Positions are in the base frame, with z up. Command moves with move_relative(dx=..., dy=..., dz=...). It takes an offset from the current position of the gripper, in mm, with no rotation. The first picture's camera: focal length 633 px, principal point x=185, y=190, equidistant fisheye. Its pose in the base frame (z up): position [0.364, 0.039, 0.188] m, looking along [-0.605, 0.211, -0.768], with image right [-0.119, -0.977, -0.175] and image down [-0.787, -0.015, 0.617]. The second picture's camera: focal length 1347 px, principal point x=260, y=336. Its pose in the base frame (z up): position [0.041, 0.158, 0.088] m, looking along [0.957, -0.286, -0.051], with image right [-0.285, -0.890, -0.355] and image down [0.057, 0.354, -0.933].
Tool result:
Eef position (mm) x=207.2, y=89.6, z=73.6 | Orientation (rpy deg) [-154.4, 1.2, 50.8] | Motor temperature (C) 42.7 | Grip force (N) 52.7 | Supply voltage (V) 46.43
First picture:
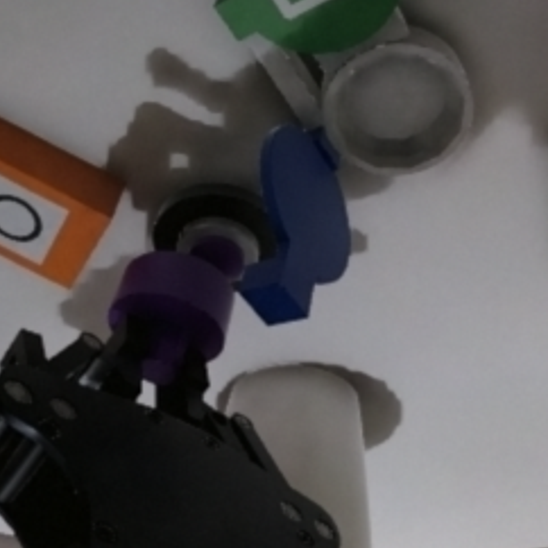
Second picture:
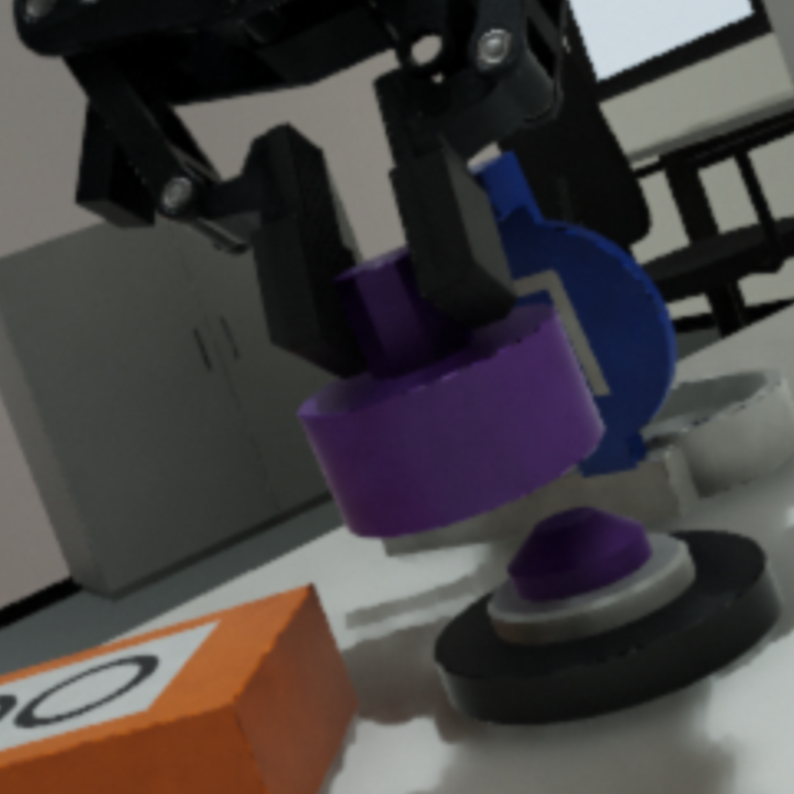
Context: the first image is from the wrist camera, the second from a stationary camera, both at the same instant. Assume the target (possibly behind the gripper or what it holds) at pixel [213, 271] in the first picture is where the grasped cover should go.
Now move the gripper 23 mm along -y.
move_relative(dx=0.0, dy=-23.0, dz=0.0)
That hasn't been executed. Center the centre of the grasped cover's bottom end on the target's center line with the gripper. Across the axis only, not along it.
move_relative(dx=-1.4, dy=-10.0, dz=0.0)
